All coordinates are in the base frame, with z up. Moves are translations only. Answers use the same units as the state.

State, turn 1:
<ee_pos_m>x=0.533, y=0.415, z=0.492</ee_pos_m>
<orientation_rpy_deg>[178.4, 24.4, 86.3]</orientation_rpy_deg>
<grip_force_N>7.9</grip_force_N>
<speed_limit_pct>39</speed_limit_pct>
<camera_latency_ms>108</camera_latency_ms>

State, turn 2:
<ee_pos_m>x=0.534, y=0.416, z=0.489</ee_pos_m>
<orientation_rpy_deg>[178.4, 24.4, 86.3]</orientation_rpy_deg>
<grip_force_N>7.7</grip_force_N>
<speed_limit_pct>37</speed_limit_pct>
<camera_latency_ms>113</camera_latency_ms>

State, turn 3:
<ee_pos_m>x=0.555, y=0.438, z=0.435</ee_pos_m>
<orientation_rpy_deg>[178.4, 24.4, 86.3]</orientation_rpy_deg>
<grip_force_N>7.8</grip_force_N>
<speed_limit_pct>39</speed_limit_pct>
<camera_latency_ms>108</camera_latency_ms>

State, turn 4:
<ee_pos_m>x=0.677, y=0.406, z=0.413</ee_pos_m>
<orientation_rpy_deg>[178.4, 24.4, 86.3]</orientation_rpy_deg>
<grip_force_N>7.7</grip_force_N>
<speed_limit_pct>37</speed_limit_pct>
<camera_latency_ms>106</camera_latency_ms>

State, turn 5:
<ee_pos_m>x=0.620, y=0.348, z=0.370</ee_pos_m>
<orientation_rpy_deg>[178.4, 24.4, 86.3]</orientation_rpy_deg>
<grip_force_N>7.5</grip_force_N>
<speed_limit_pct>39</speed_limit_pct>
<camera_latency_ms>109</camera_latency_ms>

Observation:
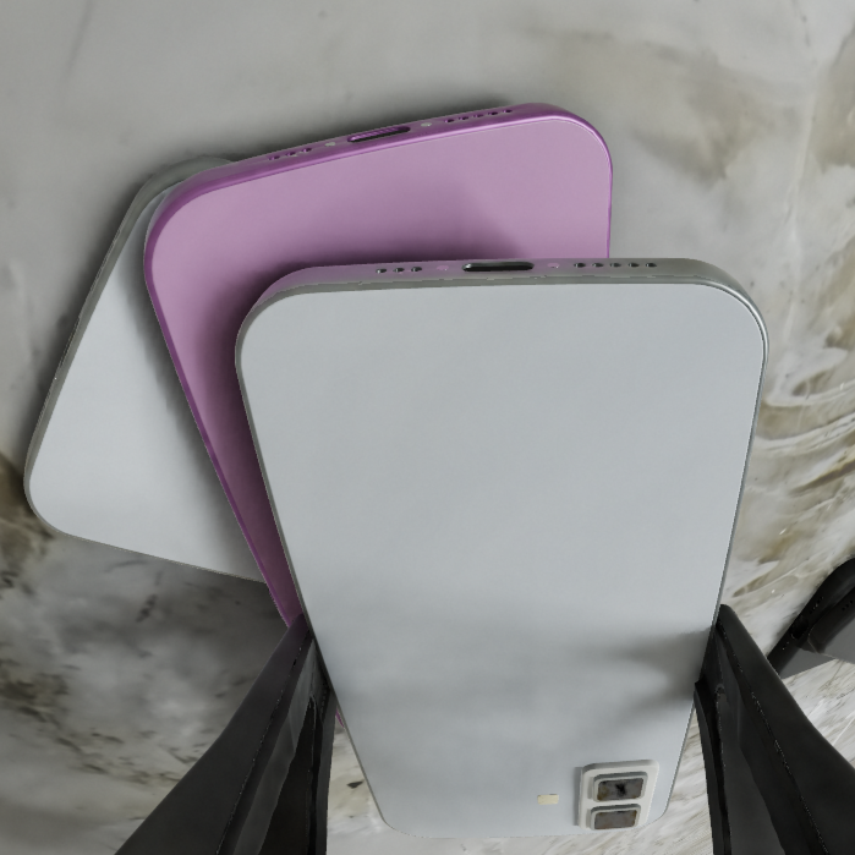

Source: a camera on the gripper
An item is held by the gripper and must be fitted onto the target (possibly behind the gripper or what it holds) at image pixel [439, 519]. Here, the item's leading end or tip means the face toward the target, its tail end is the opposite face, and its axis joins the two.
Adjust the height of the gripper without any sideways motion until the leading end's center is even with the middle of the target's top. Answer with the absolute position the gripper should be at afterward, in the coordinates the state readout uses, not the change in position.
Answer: x=0.620, y=0.348, z=0.347

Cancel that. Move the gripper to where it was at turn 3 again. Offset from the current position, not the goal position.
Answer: x=-0.065, y=0.090, z=0.065

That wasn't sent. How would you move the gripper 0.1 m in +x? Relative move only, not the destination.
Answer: x=0.100, y=0.000, z=0.000
